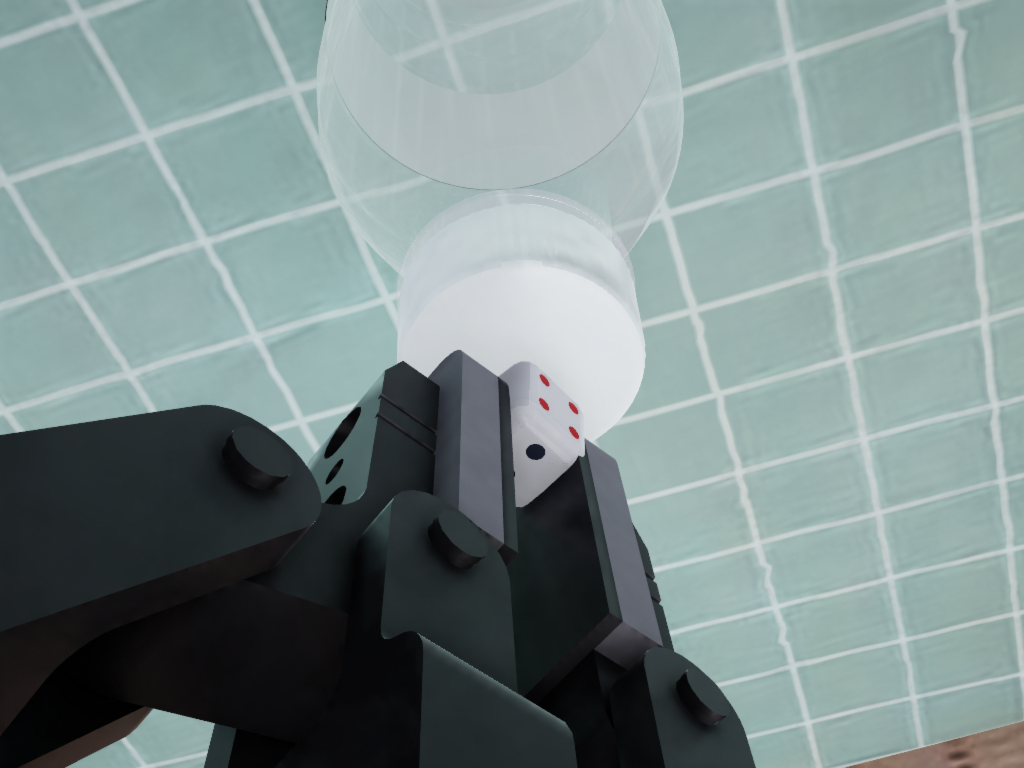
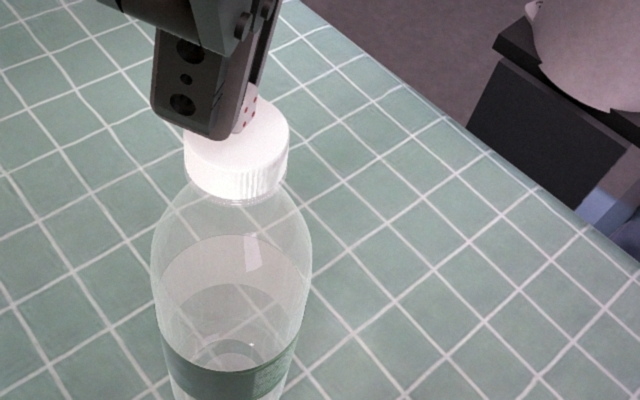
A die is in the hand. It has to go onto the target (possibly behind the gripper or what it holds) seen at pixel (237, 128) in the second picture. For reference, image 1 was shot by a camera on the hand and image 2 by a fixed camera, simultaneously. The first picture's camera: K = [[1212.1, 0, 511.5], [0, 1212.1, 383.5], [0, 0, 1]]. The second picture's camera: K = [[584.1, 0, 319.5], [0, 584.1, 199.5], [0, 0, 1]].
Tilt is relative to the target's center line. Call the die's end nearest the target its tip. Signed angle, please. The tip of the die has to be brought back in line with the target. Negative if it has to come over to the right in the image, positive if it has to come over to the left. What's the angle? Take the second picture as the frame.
-2.7°
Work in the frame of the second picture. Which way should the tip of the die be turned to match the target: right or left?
Right
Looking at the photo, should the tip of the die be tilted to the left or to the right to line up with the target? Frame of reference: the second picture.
To the right.
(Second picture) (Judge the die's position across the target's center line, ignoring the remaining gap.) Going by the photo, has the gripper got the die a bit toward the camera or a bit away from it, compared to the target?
A bit toward the camera, 0.6 mm.
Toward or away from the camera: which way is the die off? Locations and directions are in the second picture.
Toward the camera
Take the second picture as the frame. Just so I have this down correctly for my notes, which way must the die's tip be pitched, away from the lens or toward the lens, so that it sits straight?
Away
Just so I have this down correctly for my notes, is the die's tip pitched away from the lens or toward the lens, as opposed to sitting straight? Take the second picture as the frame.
Toward
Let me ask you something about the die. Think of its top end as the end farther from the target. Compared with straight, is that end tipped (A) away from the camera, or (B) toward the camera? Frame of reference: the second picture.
A
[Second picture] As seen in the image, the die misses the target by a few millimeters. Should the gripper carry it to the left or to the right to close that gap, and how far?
To the right, 2.2 mm
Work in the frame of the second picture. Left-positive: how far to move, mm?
-2.2 mm
